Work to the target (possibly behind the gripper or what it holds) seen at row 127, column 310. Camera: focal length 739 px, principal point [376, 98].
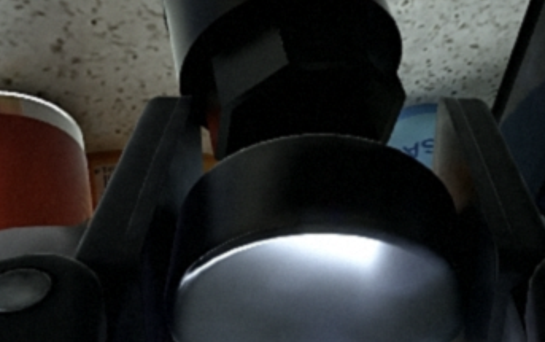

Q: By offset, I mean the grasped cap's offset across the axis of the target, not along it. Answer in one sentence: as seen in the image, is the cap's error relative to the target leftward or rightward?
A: Its error is leftward.
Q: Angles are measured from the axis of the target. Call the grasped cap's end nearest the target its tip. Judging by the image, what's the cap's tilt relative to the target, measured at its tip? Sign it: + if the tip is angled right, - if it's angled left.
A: 12°
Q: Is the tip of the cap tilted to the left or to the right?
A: The tip is tilted to the right.
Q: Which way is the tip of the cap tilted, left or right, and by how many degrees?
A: Right, 12 degrees
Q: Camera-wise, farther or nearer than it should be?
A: Nearer
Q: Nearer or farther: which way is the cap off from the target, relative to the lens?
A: Nearer
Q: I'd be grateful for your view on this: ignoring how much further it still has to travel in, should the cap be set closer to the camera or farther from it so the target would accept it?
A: farther
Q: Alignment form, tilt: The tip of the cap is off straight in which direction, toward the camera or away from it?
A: The tip is off straight by 11° away from the camera.
